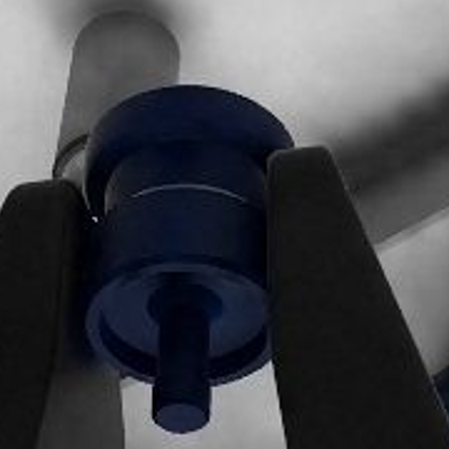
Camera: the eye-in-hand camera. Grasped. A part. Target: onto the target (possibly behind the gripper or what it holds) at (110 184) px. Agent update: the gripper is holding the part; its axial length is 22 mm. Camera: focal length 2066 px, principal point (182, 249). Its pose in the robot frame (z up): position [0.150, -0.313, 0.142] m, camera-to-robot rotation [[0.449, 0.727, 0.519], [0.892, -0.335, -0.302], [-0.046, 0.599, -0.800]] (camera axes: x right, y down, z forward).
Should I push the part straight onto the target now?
Not yet. Swing the part's rear end 11° nearer to the camera, pivoting on its leading end. Move the part 5 mm to the left and 4 mm further from the camera. Then guide it straight on.

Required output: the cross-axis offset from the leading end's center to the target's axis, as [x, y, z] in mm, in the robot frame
[0.9, -6.8, 0.0]

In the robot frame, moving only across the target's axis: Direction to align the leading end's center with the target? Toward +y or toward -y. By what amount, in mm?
7 mm -y

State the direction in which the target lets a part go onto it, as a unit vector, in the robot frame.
[0.00, 0.00, -1.00]

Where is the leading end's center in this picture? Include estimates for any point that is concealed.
(191, 157)

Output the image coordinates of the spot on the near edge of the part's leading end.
(201, 80)

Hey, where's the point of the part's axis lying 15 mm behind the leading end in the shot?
(184, 326)

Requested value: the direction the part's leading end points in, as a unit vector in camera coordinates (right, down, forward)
[0.03, -0.74, 0.67]

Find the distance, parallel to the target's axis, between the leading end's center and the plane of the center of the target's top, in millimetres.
2 mm

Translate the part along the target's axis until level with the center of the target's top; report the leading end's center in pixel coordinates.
(192, 141)

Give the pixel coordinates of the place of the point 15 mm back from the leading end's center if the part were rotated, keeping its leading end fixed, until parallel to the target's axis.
(180, 292)

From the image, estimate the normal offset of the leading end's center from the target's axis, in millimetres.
7
